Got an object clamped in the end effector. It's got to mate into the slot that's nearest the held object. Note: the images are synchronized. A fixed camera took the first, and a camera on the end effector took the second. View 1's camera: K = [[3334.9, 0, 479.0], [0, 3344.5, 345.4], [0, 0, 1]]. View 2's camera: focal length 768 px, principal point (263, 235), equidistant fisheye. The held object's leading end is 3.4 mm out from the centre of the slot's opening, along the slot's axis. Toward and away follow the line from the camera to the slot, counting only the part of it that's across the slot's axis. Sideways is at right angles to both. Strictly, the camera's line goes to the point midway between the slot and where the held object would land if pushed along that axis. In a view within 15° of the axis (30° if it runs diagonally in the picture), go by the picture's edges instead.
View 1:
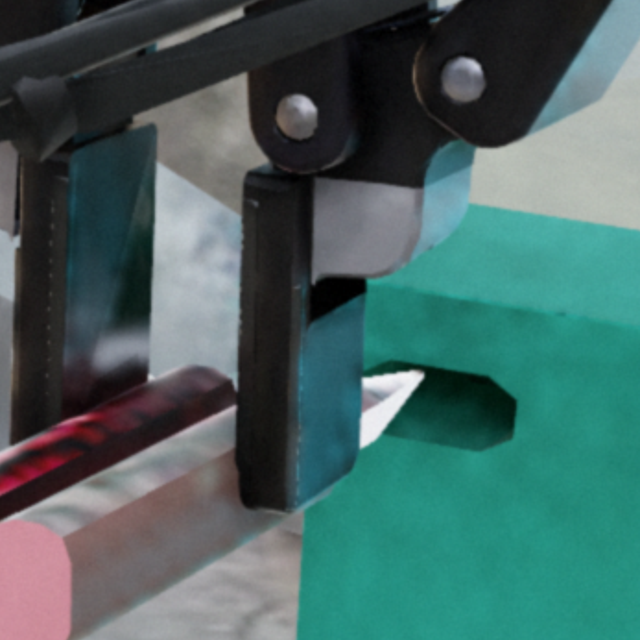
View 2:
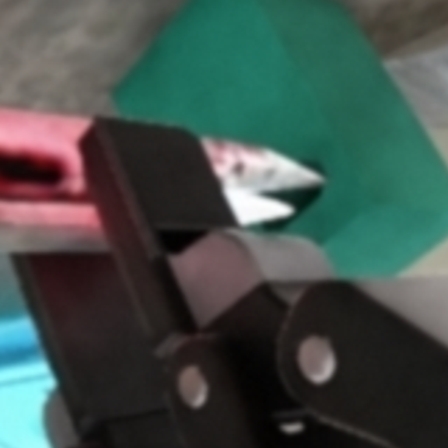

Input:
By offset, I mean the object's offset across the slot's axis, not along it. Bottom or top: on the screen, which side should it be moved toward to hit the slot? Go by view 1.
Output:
bottom

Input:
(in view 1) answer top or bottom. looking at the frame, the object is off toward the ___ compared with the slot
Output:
top

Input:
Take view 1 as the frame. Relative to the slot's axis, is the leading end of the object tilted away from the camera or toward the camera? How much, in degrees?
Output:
0°

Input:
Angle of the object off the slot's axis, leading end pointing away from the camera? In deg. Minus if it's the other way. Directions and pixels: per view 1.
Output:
0

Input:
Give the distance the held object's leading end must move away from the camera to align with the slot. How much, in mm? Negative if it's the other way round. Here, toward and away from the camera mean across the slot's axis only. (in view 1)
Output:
-2

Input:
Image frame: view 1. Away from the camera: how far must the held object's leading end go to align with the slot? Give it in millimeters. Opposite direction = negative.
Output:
-2

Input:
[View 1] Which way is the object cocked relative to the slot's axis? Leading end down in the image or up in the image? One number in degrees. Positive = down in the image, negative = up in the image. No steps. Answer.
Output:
0

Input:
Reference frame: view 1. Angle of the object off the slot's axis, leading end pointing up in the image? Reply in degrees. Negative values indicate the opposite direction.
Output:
0
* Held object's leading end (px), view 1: (382, 367)
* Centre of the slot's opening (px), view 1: (435, 405)
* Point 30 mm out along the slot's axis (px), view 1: (339, 462)
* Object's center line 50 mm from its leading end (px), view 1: (208, 458)
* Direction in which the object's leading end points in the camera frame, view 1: [0.37, -0.20, 0.91]
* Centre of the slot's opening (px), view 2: (290, 196)
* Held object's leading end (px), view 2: (308, 196)
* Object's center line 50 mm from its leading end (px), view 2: (132, 181)
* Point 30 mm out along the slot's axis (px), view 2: (197, 187)
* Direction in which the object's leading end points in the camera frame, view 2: [0.65, 0.01, 0.76]
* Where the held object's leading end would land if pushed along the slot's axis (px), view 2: (318, 197)
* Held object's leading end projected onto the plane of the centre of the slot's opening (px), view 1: (393, 361)
